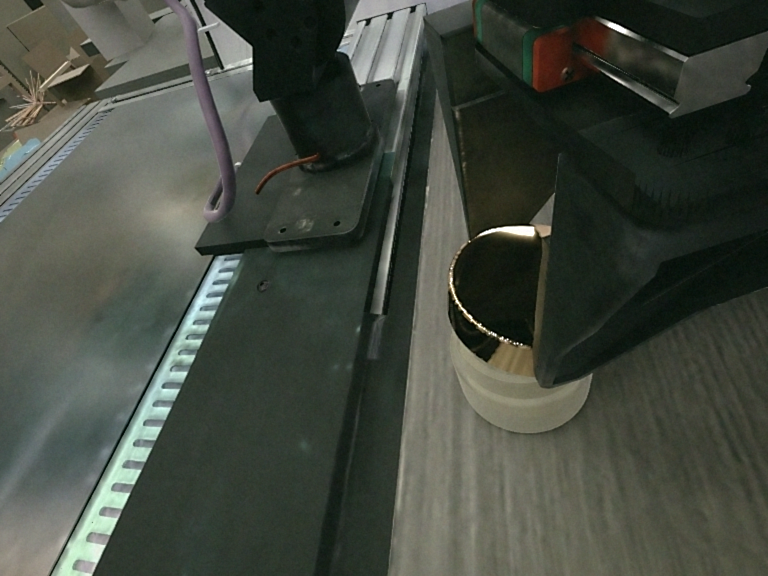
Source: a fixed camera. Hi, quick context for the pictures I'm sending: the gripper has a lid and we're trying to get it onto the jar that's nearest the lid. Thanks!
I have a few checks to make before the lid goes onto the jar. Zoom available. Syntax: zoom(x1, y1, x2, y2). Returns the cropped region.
zoom(380, 130, 690, 440)
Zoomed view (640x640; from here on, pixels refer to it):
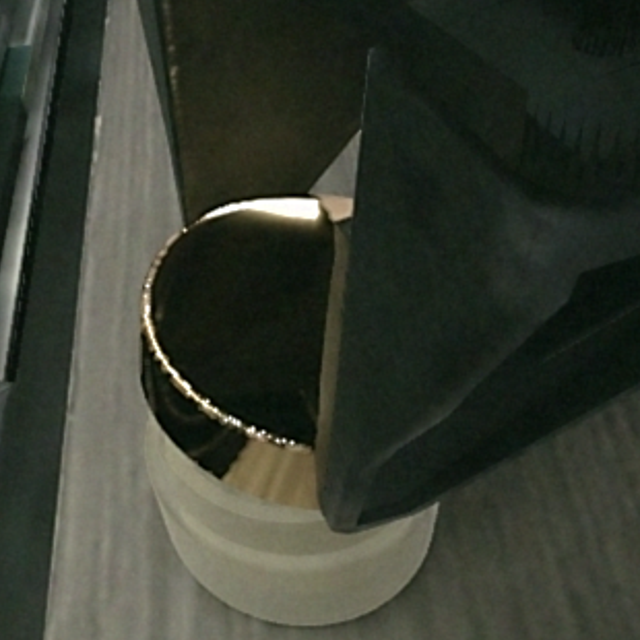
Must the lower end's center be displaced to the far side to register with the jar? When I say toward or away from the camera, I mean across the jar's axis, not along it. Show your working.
Lower end at [302, 366], jar at [283, 395]
Gap along the axis ≈ 6.6 mm
Pushed straight on, it lands at [303, 388]
Its miss has a component of 7.0 px to the far side
Scale that way ≈ 4.8 px/mm
Offset = 7.0 / 4.8 = 1.5 mm
Final answer: no
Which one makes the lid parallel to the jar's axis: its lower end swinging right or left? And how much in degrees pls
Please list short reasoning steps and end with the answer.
Lower end at [302, 366]
10 mm back along its center line: [313, 327]
If it were straight, that would be at [301, 331]
The difference has a component of 12.0 px right
At about 6.6 px/mm, that's 12.0 / 6.6 = 1.8 mm
Its tail end leans asin(1.8 / 10) = 10° that way, so its lower end points left
Final answer: 10° right
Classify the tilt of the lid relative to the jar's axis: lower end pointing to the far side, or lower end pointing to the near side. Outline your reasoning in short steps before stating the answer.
Lower end at [302, 366]
10 mm back along its center line: [313, 327]
If it were straight, that would be at [301, 331]
The difference has a component of 4.2 px to the far side
At about 4.98 px/mm, that's 4.2 / 4.98 = 0.8 mm
Its tail end leans asin(0.8 / 10) = 5° that way, so its lower end points to the near side
Final answer: near side
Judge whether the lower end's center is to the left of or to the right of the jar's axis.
right
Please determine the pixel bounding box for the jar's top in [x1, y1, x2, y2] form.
[147, 291, 434, 522]
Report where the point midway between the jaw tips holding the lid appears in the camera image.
[332, 341]
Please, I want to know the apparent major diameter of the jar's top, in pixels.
286
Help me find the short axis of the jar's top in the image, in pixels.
229
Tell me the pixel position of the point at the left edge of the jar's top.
[147, 398]
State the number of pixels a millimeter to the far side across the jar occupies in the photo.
4.8
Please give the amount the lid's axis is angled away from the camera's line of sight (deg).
41
